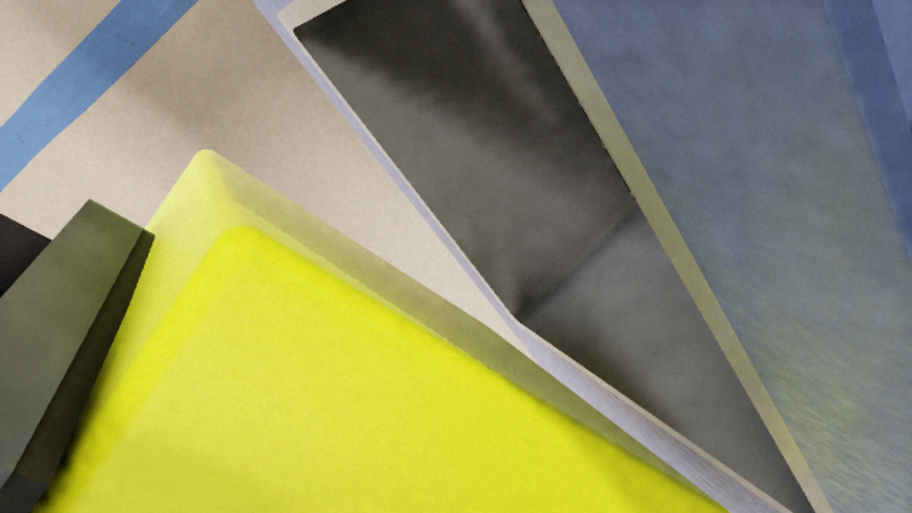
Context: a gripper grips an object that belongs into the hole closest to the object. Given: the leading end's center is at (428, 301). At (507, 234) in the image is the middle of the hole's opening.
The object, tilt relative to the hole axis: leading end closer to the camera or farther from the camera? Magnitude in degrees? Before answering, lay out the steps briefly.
If it were straight, the object would be seen about 86° from end-on
It's seen about 93° from end-on
Its rear end leans 93 - 86 = 7° farther from the camera, so its leading end points closer to the camera
So: closer, 7°

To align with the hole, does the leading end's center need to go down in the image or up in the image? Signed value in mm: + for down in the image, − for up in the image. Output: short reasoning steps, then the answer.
Leading end at (428, 301), hole at (507, 234)
Gap along the axis ≈ 10.8 mm
Pushed straight in, it lands at (504, 232)
Its miss has a component of 3.7 px up in the image
Scale that way ≈ 9.5 px/mm
Offset = 3.7 / 9.5 = 0.4 mm
So: 0.4

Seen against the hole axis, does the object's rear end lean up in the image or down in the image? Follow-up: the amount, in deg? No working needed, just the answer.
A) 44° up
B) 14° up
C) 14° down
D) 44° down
C

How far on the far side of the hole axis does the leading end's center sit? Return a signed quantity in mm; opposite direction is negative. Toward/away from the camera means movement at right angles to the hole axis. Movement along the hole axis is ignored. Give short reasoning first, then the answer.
Leading end at (428, 301), hole at (507, 234)
Gap along the axis ≈ 10.8 mm
Pushed straight in, it lands at (504, 232)
Its miss has a component of 0.7 px farther from the camera
Scale that way ≈ 2.15 px/mm
Offset = 0.7 / 2.15 = 0.3 mm
So: 0.3

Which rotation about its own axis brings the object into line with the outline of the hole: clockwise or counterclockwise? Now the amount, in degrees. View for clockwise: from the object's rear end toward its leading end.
0°

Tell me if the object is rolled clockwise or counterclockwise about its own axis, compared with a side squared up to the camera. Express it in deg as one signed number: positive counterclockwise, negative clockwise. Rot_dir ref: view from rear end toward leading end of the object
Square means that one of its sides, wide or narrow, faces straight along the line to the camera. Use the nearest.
-28
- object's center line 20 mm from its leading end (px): (319, 463)
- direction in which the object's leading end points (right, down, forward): [0.56, -0.83, 0.03]
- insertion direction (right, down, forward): [0.73, -0.66, 0.14]
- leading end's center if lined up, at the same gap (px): (431, 303)
